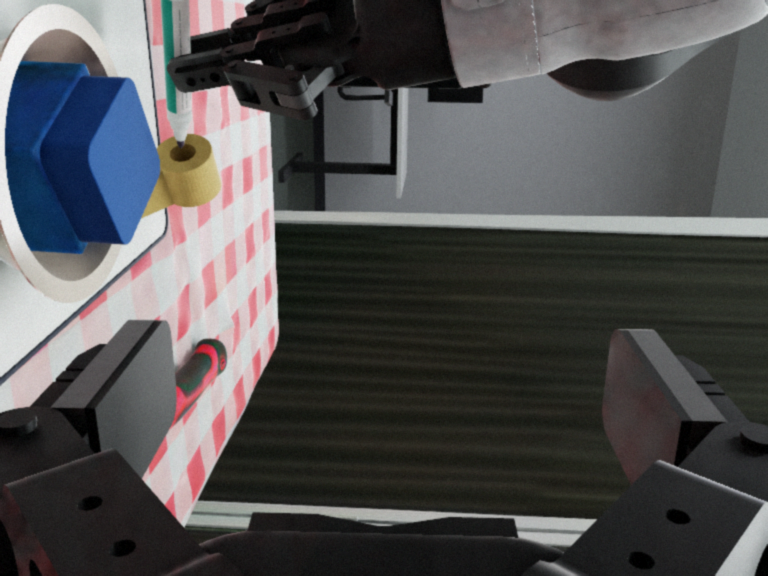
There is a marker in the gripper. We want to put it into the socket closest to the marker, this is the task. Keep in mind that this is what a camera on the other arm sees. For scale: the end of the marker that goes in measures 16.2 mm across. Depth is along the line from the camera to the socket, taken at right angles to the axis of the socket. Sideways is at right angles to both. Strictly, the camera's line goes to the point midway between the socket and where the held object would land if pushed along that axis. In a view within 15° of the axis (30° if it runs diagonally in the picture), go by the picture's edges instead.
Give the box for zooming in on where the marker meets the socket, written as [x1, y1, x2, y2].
[120, 80, 220, 180]
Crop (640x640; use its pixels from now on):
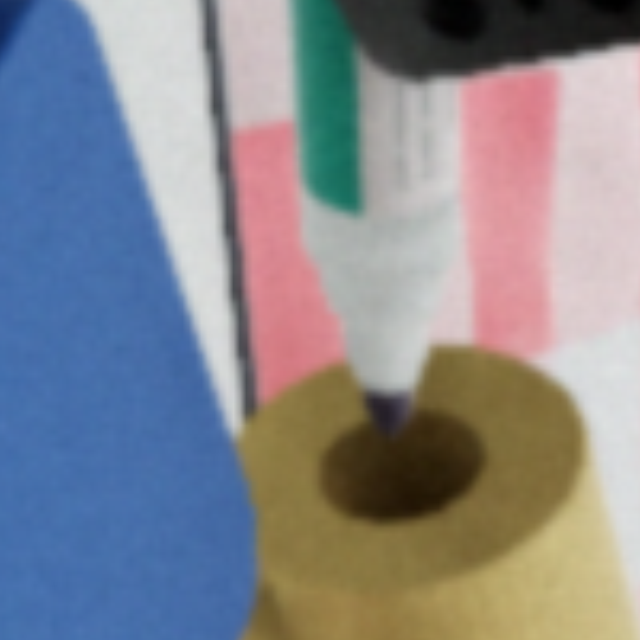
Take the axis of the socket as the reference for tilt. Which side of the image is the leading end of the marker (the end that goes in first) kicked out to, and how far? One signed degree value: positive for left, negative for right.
12°
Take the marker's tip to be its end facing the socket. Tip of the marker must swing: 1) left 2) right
2
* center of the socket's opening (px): (401, 465)
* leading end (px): (389, 434)
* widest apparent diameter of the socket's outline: 170 px
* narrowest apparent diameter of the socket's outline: 108 px
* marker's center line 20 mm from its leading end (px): (383, 290)
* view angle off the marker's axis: 49 degrees
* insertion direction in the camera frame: [0.03, 0.62, 0.79]
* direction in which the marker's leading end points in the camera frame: [-0.18, 0.63, 0.76]
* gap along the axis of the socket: 4.8 mm
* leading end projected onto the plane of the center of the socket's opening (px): (399, 467)
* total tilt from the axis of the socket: 12 degrees
